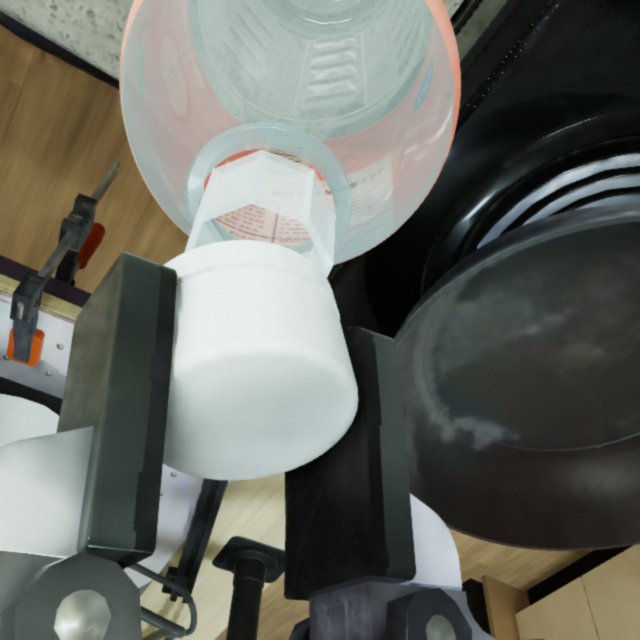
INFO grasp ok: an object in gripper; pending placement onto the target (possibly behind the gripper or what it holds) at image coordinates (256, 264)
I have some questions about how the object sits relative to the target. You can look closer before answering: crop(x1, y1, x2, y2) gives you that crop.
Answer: crop(70, 140, 440, 510)
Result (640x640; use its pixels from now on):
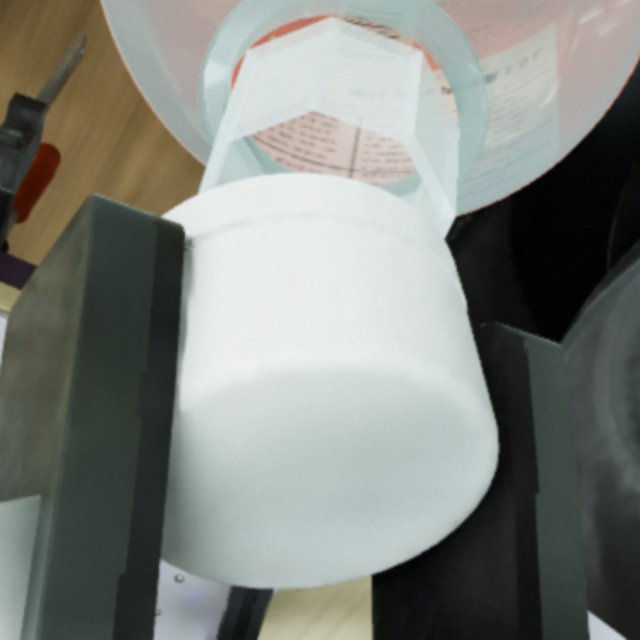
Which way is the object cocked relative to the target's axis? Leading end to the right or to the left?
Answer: Left
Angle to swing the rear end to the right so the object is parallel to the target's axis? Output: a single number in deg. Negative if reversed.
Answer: -13
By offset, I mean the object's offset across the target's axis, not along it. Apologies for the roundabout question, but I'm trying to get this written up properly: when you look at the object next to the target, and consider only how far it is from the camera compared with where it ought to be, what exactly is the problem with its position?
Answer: It's too far from the camera
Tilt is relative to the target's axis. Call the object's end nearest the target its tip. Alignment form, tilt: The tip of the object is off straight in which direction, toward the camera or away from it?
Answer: The tip is off straight by 3° toward the camera.
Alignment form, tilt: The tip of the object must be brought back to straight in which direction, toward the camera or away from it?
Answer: The tip must be brought back 3° away from the camera.
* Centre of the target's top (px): (323, 215)
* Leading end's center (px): (288, 307)
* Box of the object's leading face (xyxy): [110, 170, 457, 420]
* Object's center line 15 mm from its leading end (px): (303, 435)
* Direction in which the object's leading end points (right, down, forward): [-0.17, -0.69, 0.70]
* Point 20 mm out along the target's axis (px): (297, 347)
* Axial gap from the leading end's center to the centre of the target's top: 12.7 mm
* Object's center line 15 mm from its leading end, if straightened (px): (263, 424)
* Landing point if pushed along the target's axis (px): (305, 227)
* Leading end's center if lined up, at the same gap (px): (307, 295)
